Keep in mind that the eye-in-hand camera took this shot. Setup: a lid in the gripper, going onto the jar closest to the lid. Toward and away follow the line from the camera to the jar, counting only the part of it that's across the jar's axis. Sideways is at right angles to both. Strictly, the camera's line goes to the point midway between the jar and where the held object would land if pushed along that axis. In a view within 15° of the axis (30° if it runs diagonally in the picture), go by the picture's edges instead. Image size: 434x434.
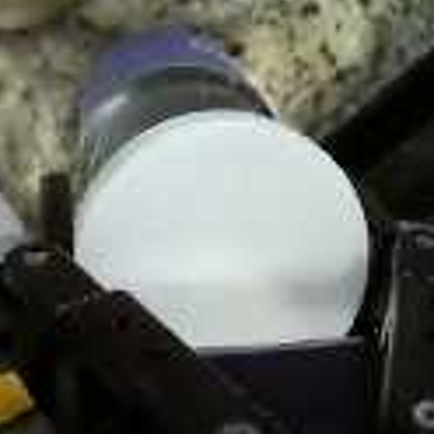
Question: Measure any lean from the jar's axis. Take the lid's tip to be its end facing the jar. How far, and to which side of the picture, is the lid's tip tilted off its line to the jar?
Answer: 5° to the left
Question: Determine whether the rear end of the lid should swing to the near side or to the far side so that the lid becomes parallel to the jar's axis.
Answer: Far side
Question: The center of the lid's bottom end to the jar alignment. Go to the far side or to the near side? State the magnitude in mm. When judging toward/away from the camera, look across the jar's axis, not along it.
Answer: Far side, 4.0 mm
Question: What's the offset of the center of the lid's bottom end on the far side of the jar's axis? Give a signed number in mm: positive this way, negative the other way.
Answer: -4.0
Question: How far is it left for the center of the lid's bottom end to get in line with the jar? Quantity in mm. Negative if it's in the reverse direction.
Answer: -0.1
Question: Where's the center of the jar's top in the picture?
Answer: (191, 191)
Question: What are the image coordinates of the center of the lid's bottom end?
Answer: (216, 260)
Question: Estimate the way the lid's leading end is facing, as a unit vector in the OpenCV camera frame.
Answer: [-0.07, -0.18, 0.98]
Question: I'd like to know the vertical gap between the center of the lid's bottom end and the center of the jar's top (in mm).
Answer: 45.1 mm
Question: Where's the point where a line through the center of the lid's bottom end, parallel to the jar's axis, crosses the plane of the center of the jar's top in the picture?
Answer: (186, 180)
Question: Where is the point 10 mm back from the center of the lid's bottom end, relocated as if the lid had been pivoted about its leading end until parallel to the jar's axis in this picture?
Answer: (225, 284)
